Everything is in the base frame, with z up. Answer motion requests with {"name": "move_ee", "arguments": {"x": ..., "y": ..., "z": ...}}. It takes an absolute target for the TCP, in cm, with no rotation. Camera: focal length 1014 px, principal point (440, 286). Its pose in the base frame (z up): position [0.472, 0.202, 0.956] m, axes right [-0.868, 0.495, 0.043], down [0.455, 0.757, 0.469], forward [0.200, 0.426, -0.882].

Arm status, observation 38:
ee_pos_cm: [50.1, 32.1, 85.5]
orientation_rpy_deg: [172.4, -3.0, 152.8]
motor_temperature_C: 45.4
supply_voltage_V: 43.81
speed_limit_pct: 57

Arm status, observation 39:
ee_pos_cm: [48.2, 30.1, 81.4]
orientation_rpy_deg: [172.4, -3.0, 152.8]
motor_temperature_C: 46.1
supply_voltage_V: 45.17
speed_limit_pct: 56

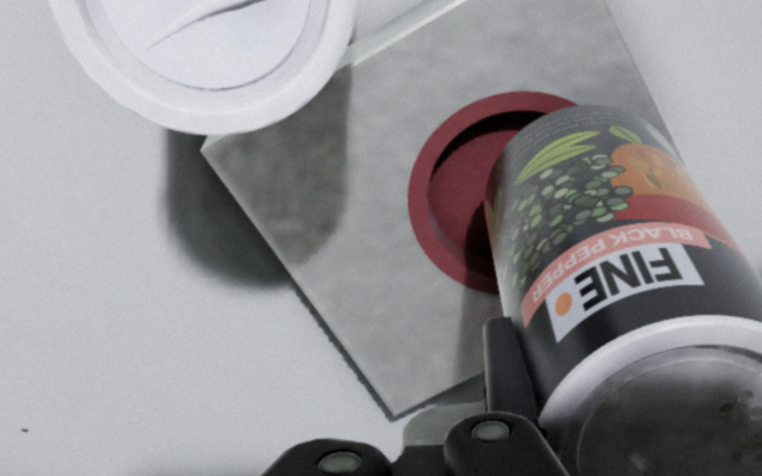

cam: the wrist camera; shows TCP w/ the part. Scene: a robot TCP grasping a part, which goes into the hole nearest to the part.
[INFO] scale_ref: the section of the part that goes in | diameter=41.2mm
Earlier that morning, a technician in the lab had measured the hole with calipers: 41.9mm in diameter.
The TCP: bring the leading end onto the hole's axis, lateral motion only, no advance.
{"name": "move_ee", "arguments": {"x": 49.6, "y": 30.3, "z": 81.4}}
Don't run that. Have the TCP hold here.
{"name": "move_ee", "arguments": {"x": 48.2, "y": 30.1, "z": 81.4}}
